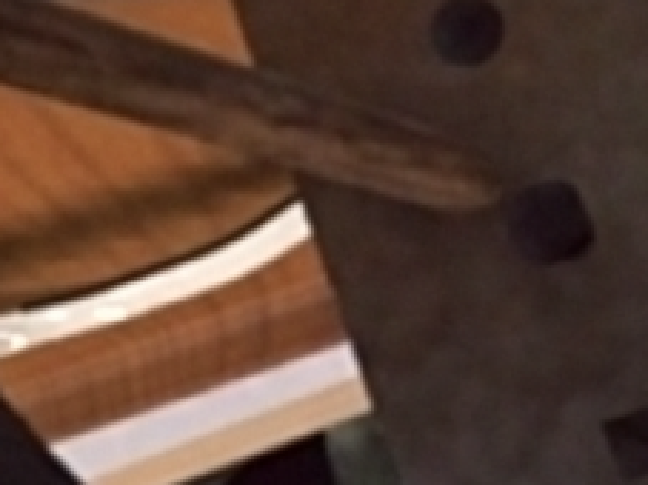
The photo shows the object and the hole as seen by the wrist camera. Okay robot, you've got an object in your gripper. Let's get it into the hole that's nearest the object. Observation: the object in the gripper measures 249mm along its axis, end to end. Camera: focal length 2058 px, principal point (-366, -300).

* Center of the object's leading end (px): (470, 179)
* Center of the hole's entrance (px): (548, 223)
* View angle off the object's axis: 23°
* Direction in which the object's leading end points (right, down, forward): [0.68, 0.28, 0.67]
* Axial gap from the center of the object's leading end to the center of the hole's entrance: 8 mm
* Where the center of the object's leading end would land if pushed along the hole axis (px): (502, 199)
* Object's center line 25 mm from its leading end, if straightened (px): (357, 105)
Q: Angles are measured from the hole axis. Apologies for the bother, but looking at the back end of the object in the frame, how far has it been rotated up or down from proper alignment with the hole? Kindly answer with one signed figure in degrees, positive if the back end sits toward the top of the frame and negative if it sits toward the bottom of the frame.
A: -7°
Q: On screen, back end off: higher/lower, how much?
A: Lower, 7°
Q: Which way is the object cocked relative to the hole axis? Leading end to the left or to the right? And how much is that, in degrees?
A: 2° right
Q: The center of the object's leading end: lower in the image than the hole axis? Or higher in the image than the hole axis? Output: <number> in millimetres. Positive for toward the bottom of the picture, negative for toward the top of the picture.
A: -3
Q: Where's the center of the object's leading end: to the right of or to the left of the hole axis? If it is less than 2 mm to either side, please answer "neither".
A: Left
